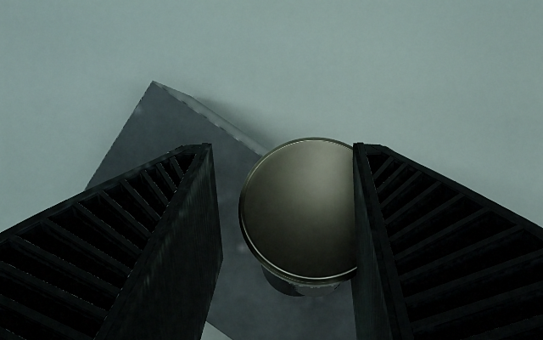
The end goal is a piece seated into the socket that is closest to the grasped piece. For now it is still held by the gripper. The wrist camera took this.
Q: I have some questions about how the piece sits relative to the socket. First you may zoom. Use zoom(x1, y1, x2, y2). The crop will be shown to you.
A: zoom(220, 150, 410, 340)
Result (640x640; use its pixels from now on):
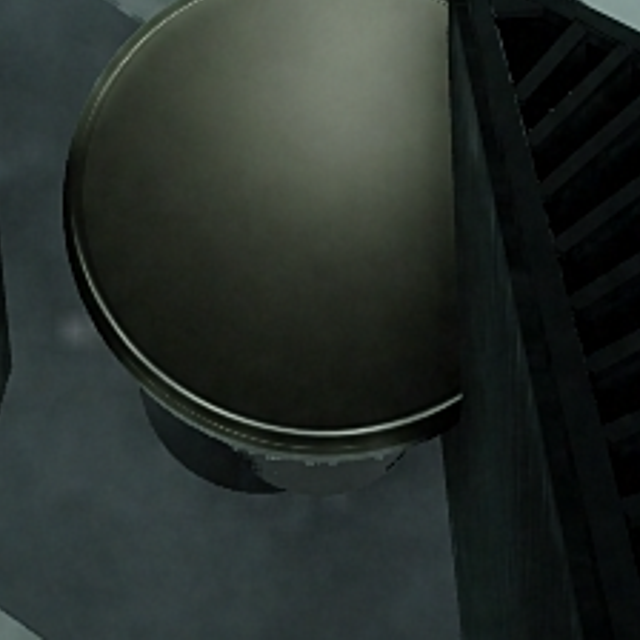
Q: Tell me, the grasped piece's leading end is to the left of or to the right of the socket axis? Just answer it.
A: Right
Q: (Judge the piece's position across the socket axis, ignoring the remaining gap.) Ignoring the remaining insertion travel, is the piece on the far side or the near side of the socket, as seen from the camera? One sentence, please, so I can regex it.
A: It is on the near side.
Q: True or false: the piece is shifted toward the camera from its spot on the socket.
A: True
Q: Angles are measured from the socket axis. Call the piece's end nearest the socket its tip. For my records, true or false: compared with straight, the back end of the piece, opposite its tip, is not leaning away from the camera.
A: True
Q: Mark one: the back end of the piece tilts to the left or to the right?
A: left
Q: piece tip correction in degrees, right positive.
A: -2
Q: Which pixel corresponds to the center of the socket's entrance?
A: (258, 376)
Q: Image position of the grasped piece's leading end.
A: (317, 386)
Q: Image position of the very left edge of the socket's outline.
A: (139, 365)
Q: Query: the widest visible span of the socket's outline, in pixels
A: 242
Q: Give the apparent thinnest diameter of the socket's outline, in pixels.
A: 233
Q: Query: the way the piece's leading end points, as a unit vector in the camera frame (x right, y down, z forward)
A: [0.09, 0.37, 0.93]
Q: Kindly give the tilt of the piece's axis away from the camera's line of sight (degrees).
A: 9
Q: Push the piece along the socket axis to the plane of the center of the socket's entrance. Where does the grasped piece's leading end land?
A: (316, 361)
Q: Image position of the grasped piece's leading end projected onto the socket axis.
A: (254, 402)
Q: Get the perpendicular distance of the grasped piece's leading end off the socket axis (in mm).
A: 6.0
